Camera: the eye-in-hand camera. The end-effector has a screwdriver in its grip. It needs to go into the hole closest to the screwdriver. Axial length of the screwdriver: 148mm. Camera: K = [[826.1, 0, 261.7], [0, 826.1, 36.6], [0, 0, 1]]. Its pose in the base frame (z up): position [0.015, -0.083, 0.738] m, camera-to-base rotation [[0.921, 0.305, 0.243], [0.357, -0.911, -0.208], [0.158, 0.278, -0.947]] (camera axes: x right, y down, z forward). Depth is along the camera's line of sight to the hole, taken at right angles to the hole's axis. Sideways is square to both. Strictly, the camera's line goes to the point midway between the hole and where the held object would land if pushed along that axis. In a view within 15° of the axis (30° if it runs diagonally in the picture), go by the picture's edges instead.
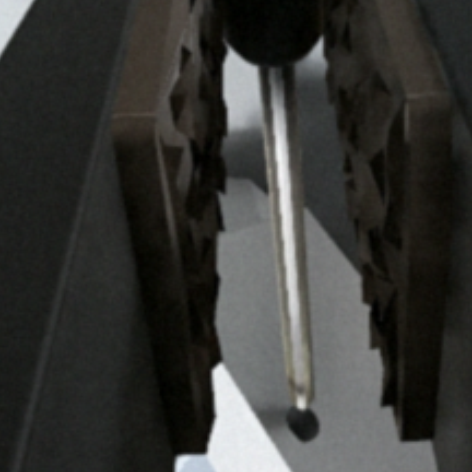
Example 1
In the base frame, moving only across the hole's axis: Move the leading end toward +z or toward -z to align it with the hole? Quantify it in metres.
+z, 0.0018 m
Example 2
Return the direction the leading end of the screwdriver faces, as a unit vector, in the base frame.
[0.45, -0.83, -0.32]
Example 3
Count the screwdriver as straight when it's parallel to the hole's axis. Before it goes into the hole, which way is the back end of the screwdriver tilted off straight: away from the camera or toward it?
The back end is tilted 18° toward the camera.
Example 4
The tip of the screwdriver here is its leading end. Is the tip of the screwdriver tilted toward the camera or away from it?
away
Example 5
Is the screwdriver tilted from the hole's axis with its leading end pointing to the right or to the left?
right
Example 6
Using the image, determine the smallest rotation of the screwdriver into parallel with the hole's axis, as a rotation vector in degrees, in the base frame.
[-1, 9, -25]
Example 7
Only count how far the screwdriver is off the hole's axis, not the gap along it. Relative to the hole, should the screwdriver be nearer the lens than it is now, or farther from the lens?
Nearer
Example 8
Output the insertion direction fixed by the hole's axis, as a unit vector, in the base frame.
[0.00, -0.94, -0.34]
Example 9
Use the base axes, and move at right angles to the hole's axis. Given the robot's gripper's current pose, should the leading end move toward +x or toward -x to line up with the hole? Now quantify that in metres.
-x, 0.0001 m
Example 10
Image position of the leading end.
[303, 411]
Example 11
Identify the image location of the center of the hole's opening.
[303, 423]
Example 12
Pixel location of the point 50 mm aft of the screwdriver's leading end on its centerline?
[286, 194]
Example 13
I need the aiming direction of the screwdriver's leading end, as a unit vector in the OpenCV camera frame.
[0.07, 0.81, 0.59]
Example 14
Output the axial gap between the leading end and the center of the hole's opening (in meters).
0.0002 m
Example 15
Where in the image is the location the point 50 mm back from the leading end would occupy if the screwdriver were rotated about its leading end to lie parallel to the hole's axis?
[464, 206]
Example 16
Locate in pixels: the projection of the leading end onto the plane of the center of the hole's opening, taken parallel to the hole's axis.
[302, 412]
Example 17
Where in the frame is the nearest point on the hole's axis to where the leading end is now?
[303, 423]
